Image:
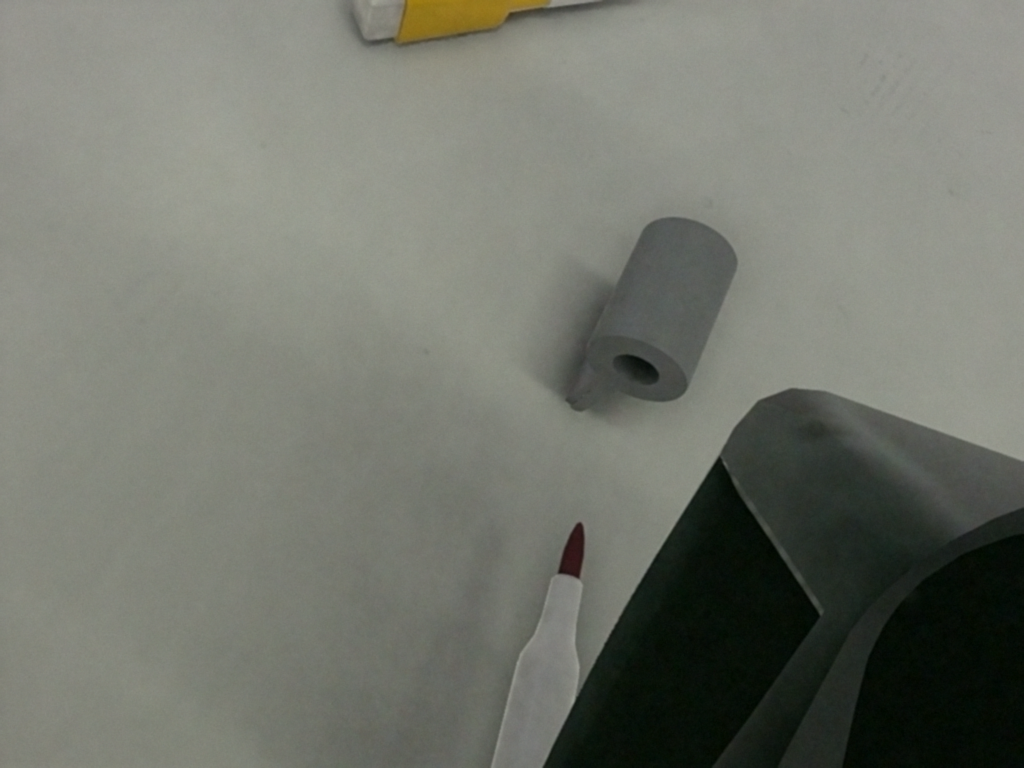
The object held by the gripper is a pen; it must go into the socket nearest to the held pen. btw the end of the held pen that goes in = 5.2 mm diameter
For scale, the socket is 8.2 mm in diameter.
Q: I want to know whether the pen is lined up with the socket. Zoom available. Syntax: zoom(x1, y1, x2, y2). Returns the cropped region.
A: zoom(400, 210, 870, 680)
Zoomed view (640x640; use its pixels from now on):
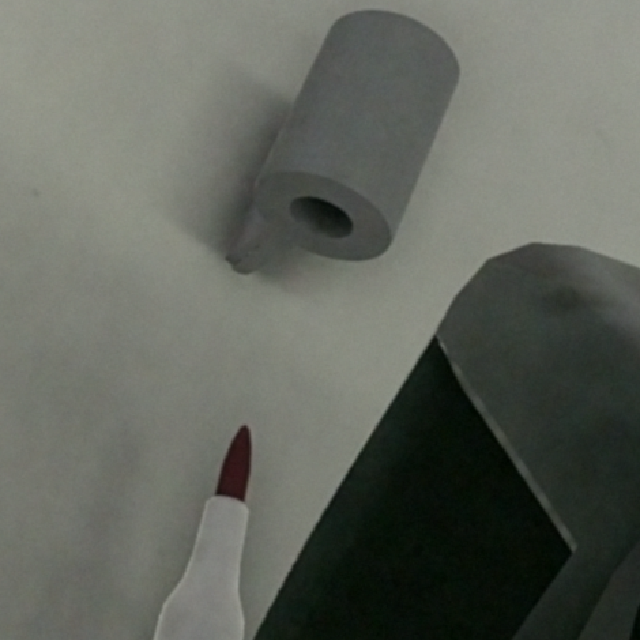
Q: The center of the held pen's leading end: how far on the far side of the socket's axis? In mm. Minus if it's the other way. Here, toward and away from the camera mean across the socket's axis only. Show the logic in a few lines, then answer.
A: Leading end at (245, 425), socket at (321, 217)
Gap along the axis ≈ 28.5 mm
Pushed straight in, it lands at (334, 222)
Its miss has a component of 1.4 px toward the camera
Scale that way ≈ 4.26 px/mm
Offset = 1.4 / 4.26 = 0.3 mm
Answer: -0.3
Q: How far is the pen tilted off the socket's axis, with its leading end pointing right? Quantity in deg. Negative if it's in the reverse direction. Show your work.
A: Leading end at (245, 425)
20 mm back along its center line: (206, 603)
If it were straight, that would be at (173, 590)
The difference has a component of 35.8 px right
At about 9.74 px/mm, that's 35.8 / 9.74 = 3.7 mm
Its rear end leans asin(3.7 / 20) = 11° that way, so its leading end points left
Answer: -11
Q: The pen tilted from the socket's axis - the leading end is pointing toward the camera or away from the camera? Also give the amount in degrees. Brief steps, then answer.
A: If it were straight, the pen would be seen about 69° from end-on
It's seen about 69° from end-on
Its rear end leans 69 - 69 = 0°
Answer: 0°
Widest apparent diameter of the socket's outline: 67 px
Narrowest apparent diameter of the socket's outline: 34 px
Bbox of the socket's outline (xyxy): [289, 196, 353, 238]
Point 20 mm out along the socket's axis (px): (259, 355)
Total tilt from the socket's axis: 11°
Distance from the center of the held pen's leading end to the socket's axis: 1.7 mm
